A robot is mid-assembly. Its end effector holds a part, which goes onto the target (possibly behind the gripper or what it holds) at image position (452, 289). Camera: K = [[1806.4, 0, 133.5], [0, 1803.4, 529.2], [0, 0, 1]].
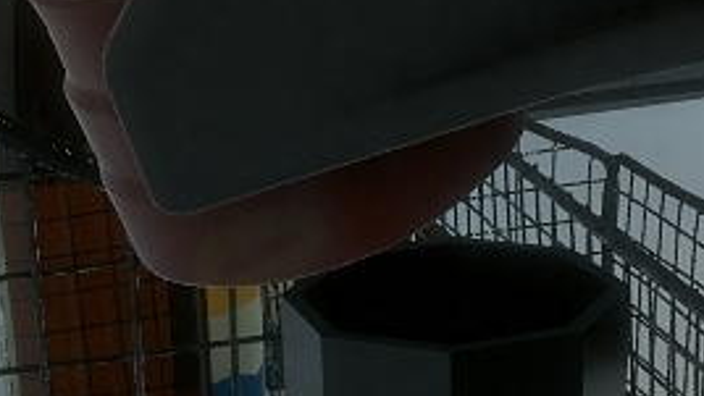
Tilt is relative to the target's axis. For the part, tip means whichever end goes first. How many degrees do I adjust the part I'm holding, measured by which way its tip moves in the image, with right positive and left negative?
-16°
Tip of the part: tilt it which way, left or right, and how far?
16° to the left
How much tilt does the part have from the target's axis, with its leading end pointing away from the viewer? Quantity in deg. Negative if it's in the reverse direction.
10
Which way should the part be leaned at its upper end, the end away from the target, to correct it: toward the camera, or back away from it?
Back away from it
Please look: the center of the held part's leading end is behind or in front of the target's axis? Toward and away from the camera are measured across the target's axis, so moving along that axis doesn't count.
behind
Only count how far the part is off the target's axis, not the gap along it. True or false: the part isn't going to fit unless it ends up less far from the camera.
True
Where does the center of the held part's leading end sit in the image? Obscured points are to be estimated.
[332, 188]
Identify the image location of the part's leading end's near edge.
[339, 286]
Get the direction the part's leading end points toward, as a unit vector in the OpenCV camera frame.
[0.38, 0.76, 0.53]
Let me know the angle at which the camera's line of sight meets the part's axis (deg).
65 deg
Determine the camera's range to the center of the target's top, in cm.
14.6 cm
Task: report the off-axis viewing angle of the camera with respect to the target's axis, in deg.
71 deg
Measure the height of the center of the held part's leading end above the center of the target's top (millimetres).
8 mm
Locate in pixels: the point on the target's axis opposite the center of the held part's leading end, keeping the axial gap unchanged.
[451, 191]
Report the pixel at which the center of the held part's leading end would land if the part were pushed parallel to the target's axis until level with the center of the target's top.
[335, 285]
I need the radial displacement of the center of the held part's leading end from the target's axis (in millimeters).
9 mm
